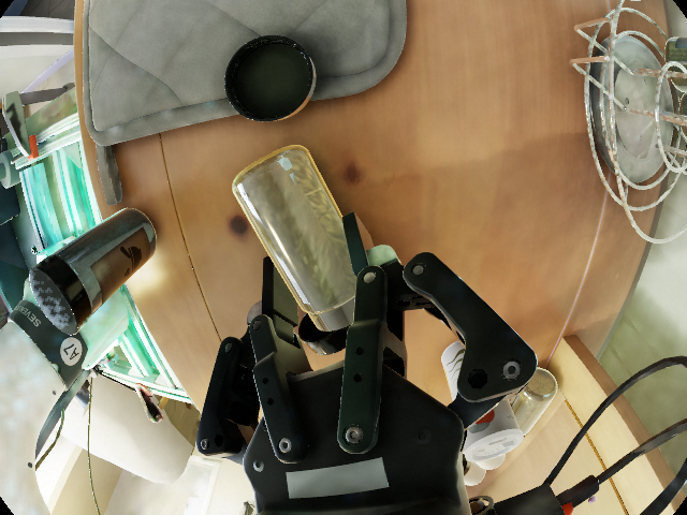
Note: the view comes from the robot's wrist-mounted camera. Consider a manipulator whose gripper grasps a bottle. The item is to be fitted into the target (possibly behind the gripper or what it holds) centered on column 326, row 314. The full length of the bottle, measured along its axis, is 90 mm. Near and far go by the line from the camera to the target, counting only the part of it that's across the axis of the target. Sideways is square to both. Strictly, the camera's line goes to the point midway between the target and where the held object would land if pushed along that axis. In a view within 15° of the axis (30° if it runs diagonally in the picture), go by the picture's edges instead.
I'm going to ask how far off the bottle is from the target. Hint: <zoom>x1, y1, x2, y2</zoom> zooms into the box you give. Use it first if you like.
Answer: <zoom>210, 50, 560, 400</zoom>
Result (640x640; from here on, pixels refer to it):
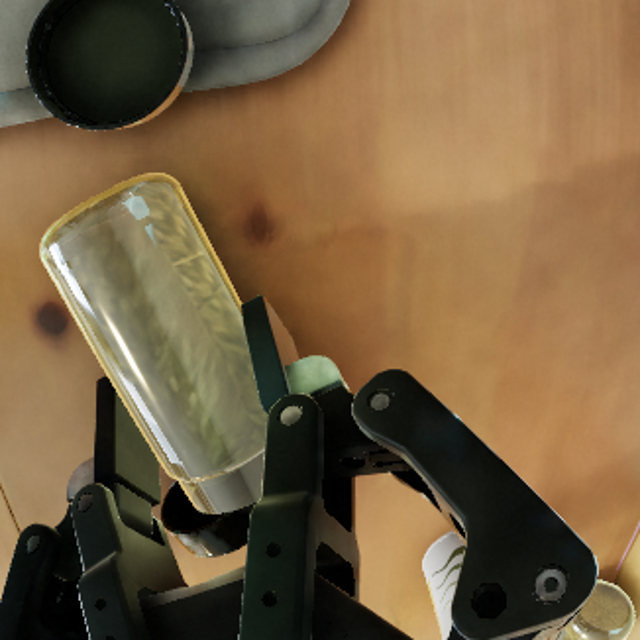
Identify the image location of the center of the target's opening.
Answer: [212, 483]
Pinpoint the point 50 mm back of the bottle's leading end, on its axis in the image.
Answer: [168, 328]
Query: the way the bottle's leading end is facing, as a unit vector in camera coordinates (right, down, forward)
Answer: [0.45, 0.85, 0.27]
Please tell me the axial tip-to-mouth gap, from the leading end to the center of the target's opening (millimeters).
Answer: 4.7 mm
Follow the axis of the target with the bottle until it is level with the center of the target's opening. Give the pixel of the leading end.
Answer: [257, 481]
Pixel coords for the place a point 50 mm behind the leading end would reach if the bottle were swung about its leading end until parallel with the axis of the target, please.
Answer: [151, 343]
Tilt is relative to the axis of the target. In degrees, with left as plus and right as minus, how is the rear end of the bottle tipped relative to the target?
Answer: -7.5°
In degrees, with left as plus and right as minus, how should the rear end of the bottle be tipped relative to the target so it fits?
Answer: +7.5°
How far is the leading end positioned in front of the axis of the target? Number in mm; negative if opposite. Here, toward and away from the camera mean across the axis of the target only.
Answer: 17.1
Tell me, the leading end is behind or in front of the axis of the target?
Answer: in front
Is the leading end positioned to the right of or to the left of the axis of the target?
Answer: right
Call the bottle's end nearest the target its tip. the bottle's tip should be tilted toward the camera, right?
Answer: no
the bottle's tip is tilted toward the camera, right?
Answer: yes
